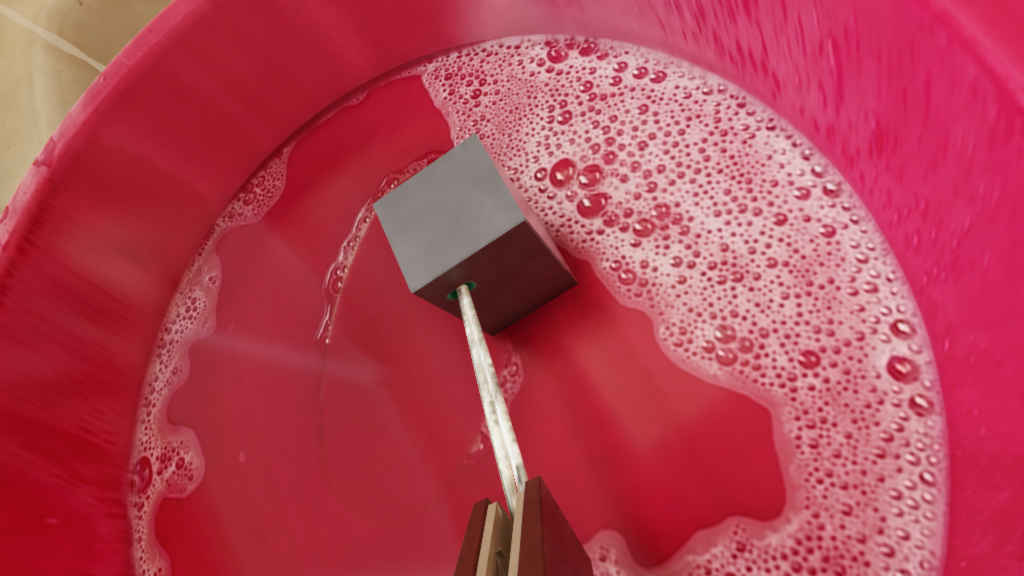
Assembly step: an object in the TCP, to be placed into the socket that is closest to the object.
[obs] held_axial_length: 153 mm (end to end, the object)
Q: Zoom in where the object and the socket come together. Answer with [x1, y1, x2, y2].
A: [380, 240, 530, 390]
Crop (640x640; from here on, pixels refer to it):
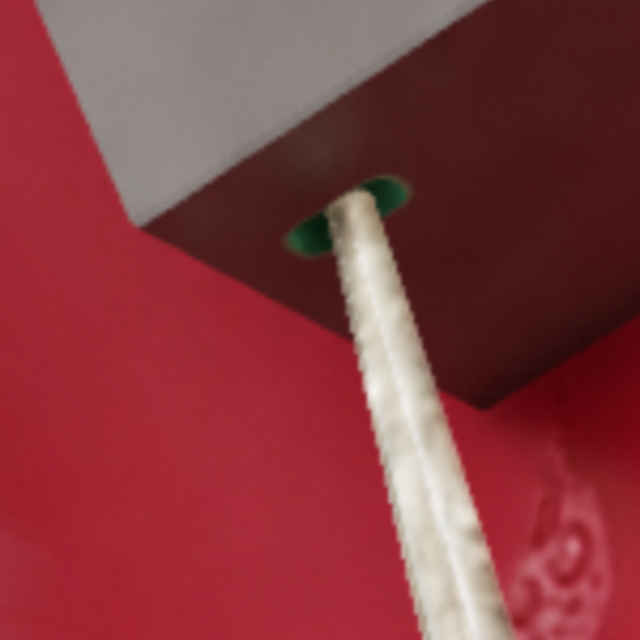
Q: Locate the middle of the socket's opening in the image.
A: [348, 217]
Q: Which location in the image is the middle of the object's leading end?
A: [348, 199]
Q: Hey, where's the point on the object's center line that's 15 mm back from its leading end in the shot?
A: [402, 395]
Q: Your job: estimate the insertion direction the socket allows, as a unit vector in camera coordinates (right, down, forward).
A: [-0.43, -0.80, 0.42]
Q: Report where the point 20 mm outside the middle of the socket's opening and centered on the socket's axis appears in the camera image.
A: [471, 472]
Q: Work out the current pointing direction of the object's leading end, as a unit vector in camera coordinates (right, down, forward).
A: [-0.27, -0.78, 0.56]
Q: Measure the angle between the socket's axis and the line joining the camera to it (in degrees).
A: 63
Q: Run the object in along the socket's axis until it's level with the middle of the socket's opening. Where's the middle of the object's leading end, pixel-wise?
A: [335, 173]
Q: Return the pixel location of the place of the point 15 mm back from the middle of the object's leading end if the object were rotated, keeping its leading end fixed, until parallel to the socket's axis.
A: [444, 396]
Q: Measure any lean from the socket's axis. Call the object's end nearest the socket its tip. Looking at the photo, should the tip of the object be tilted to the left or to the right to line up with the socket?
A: To the left.
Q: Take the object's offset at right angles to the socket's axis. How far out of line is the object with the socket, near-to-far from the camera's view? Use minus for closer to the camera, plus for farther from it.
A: -6.4 mm
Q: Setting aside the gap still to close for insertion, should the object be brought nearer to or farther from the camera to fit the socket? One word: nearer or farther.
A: farther
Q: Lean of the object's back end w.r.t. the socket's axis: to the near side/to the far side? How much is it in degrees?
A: 9° to the near side
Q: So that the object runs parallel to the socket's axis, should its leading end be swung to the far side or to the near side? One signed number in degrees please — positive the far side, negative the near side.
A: -9
